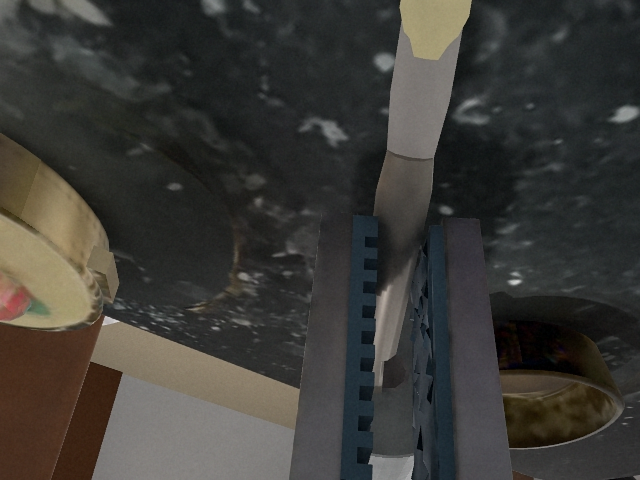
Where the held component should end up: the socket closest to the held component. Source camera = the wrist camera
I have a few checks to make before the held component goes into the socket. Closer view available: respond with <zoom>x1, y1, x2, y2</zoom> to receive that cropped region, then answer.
<zoom>280, 320, 440, 480</zoom>
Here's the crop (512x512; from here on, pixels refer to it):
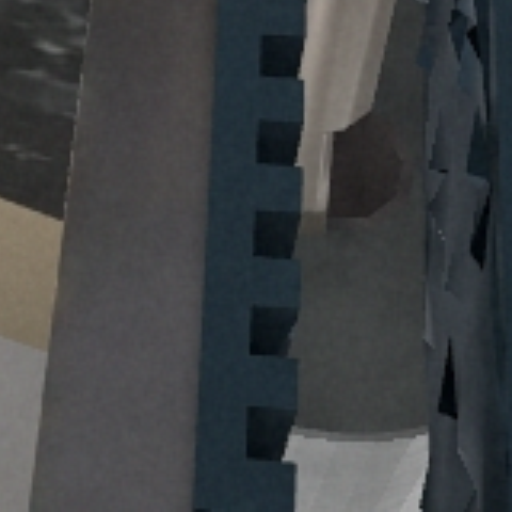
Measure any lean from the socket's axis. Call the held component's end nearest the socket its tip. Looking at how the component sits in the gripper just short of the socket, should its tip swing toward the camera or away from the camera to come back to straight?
Its tip should swing 4° away from the camera.
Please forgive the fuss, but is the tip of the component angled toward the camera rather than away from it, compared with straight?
Yes
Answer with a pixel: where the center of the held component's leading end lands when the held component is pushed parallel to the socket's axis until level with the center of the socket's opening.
x=286, y=240
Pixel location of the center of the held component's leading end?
x=289, y=224
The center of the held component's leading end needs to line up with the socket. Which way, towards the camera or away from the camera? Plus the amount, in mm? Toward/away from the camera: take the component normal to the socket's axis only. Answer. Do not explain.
Away, 7.8 mm
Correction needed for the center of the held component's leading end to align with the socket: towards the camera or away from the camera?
Away
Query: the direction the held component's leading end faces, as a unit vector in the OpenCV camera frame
[-0.01, 0.64, 0.76]
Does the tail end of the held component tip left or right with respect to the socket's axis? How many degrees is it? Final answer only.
Left, 2°
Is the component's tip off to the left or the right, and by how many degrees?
The right, 2°
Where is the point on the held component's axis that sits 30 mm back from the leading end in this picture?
x=322, y=28
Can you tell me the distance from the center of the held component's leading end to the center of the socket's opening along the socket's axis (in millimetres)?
3.5 mm
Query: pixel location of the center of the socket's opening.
x=339, y=163
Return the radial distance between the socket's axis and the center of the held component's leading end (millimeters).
8.2 mm
